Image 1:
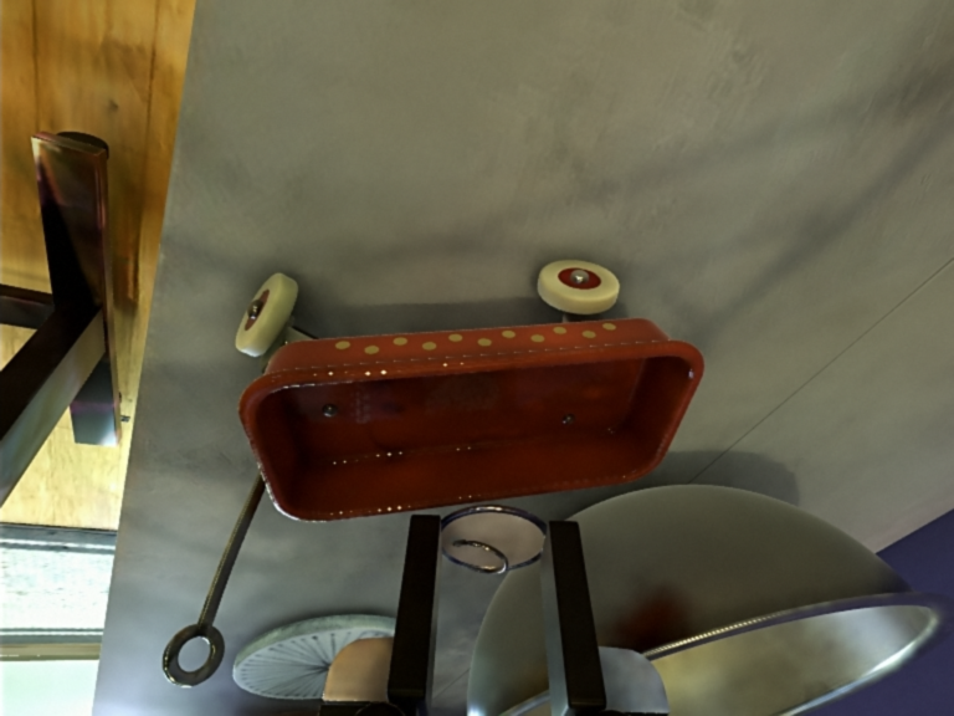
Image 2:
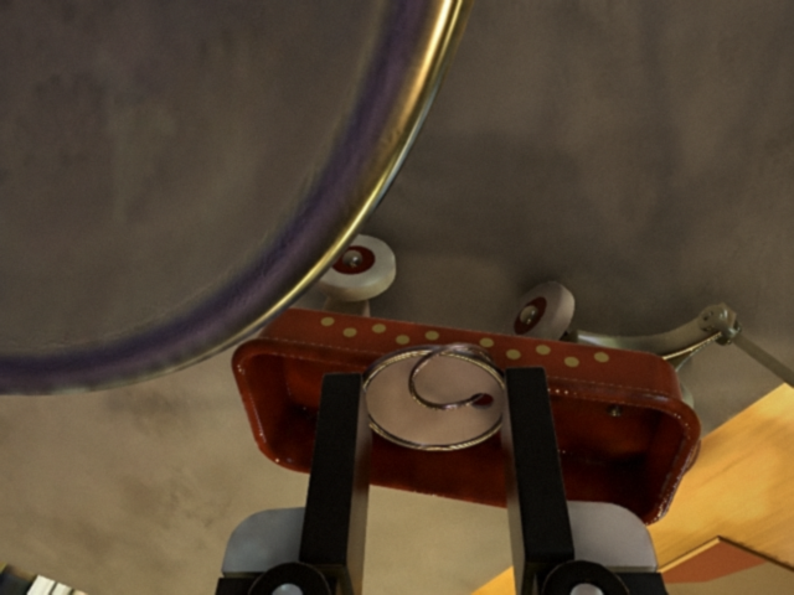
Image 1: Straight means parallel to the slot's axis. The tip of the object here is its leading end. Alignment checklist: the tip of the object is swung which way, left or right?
right
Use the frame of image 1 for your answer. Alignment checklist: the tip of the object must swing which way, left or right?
left
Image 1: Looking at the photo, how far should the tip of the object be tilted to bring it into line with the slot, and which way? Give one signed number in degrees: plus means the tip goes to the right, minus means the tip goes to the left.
-10.8°
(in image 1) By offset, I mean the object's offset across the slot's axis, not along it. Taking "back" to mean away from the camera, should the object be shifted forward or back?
forward
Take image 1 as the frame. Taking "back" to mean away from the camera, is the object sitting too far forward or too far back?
too far back
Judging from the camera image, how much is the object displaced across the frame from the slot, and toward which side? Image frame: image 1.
4.3 mm toward the left
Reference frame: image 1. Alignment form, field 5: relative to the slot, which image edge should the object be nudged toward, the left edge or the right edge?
Right edge
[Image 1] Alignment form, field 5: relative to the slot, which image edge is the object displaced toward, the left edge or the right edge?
Left edge
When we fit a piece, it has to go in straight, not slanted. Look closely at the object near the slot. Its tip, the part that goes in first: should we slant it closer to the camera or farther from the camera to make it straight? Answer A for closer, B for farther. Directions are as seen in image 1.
A
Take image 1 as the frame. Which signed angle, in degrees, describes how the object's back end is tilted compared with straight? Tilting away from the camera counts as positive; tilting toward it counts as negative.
-1.6°
